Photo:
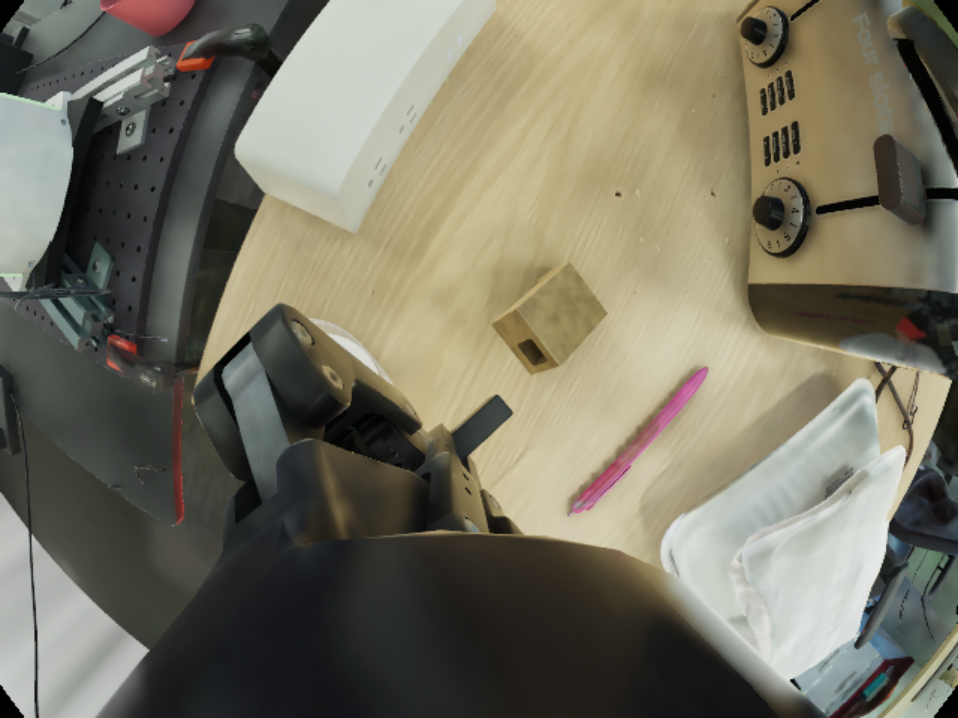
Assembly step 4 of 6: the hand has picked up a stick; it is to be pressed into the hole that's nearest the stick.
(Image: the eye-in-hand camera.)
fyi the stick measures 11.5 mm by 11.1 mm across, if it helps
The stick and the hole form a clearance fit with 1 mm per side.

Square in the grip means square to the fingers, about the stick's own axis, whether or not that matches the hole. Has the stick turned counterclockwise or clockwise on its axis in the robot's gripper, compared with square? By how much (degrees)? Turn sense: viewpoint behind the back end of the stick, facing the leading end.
counterclockwise, 7°
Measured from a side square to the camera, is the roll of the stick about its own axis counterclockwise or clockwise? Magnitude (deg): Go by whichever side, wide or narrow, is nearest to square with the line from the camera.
clockwise, 8°
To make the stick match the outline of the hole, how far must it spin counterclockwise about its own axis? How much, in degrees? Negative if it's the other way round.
-6
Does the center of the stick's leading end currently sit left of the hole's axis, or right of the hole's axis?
right
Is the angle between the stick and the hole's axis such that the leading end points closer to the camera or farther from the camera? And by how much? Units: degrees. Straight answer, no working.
closer, 5°
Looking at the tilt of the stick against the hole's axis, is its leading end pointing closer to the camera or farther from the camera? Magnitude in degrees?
closer, 5°
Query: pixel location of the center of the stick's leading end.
[502, 404]
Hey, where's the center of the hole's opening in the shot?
[532, 352]
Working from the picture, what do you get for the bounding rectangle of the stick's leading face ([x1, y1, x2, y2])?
[490, 392, 515, 415]
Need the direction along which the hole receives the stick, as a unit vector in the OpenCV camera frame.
[0.66, -0.60, 0.44]
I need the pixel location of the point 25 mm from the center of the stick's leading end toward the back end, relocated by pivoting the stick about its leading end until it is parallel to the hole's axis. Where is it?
[463, 443]
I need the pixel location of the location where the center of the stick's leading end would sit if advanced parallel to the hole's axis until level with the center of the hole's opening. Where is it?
[542, 362]
